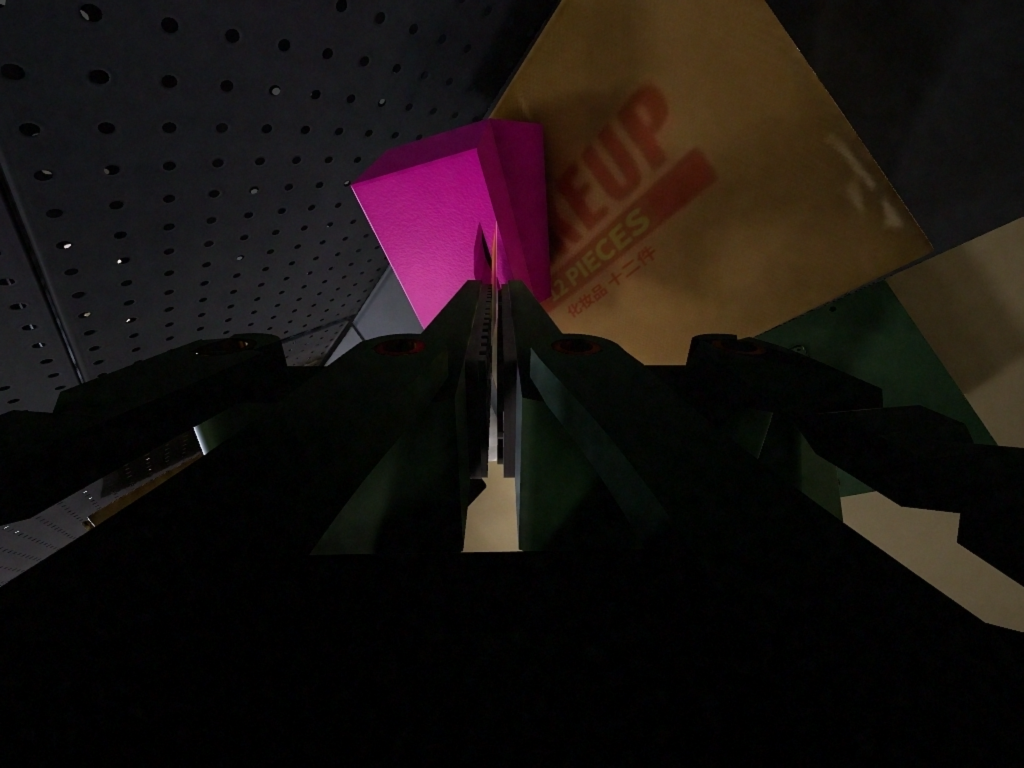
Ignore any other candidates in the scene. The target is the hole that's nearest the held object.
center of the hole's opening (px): (489, 290)
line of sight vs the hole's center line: 31°
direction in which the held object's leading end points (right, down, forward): [-0.02, -0.76, 0.65]
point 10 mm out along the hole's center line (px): (487, 303)
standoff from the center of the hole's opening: 4.9 mm
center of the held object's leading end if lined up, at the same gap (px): (488, 296)
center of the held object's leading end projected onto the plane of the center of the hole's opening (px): (506, 278)

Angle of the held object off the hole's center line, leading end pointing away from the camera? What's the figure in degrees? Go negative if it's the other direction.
-5

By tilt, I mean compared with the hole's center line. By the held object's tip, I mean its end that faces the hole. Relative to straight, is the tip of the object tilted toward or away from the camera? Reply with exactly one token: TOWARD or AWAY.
TOWARD

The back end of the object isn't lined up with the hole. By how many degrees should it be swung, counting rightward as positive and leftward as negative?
-5°

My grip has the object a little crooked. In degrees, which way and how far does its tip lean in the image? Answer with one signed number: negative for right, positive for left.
5°

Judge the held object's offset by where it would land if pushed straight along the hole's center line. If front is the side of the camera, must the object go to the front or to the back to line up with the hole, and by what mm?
To the back, 6.4 mm.

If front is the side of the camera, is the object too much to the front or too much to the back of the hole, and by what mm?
Too much to the front, 6.4 mm.
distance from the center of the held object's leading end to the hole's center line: 9.0 mm
